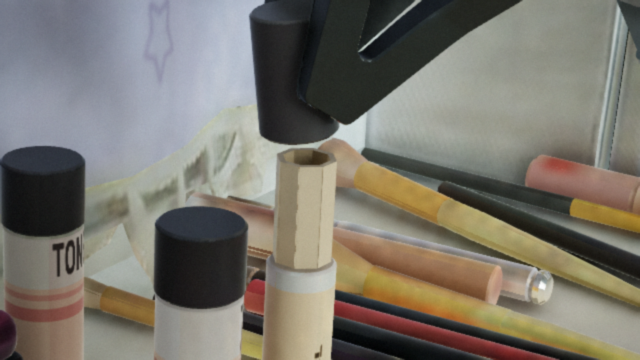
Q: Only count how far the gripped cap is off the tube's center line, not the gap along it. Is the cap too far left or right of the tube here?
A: left

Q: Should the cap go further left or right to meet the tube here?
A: right

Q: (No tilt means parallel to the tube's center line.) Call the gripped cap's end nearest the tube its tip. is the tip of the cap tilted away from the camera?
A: yes

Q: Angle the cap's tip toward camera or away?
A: toward

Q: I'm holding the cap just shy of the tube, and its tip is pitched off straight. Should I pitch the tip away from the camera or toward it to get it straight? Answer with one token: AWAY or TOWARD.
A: TOWARD

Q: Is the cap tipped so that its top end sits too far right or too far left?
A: left

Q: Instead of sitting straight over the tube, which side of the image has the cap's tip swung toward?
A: Right

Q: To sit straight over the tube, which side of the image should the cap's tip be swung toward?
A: Left
